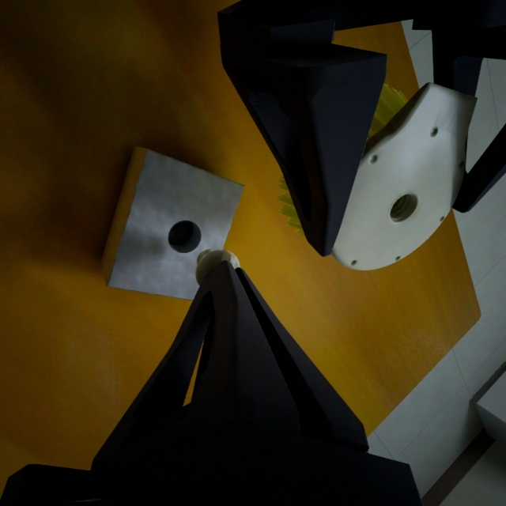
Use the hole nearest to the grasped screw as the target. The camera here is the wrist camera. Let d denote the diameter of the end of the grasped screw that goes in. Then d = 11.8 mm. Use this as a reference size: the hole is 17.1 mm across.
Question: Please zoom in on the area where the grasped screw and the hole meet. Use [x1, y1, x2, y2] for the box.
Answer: [150, 200, 260, 310]
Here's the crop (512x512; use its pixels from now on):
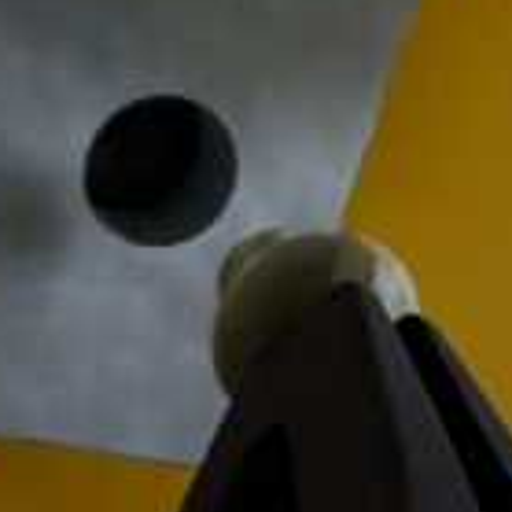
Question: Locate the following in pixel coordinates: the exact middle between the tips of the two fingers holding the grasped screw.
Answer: (344, 333)
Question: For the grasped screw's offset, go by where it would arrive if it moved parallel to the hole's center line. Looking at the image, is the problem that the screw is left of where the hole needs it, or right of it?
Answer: It's right of it.
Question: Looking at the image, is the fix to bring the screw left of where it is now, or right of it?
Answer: The fix is to bring it left.
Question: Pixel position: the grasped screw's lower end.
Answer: (269, 277)
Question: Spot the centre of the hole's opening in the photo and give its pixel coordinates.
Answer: (162, 172)
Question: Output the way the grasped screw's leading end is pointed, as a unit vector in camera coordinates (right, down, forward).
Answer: [-0.41, -0.34, 0.85]
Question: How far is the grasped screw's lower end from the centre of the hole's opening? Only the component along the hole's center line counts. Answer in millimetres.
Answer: 18.8 mm
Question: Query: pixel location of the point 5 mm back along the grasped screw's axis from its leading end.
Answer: (285, 295)
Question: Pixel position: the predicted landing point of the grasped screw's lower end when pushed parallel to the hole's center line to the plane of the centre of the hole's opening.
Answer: (213, 224)
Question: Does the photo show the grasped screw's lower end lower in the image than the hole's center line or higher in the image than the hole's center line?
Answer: lower
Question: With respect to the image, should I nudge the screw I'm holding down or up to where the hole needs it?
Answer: up
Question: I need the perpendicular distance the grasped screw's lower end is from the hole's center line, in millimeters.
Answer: 8.6 mm
